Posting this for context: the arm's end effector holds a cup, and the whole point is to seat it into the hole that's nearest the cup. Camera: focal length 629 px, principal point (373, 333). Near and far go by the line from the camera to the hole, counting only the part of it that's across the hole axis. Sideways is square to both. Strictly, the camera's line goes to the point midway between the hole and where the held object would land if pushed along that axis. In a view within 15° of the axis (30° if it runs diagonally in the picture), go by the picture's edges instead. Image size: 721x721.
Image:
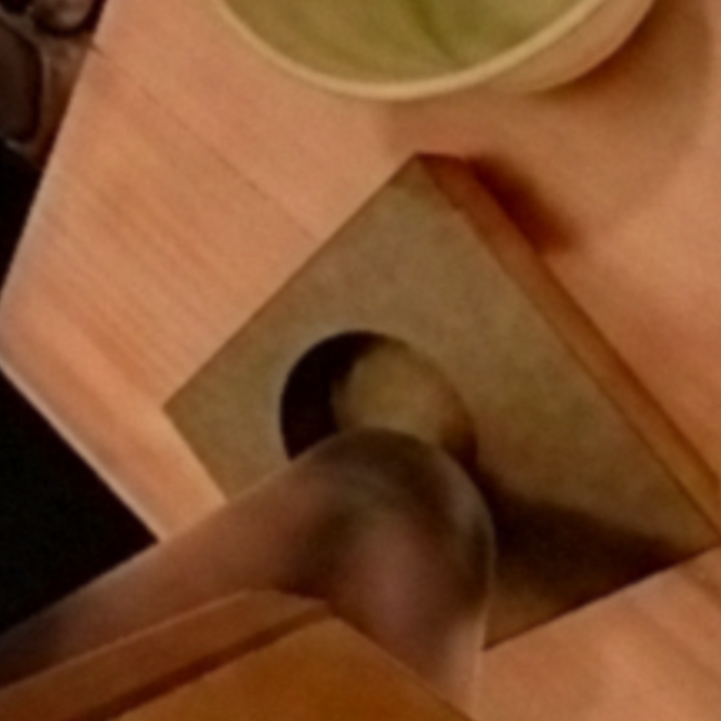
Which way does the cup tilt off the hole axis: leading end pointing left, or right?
left
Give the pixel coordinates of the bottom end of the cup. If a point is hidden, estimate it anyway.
(390, 523)
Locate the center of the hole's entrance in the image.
(371, 437)
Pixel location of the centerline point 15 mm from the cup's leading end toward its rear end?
(366, 561)
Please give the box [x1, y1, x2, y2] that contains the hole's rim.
[279, 331, 476, 537]
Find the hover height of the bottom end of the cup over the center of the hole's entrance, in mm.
20.1
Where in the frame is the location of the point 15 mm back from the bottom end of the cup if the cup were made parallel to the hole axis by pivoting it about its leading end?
(360, 559)
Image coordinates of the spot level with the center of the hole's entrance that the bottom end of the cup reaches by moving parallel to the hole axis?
(421, 485)
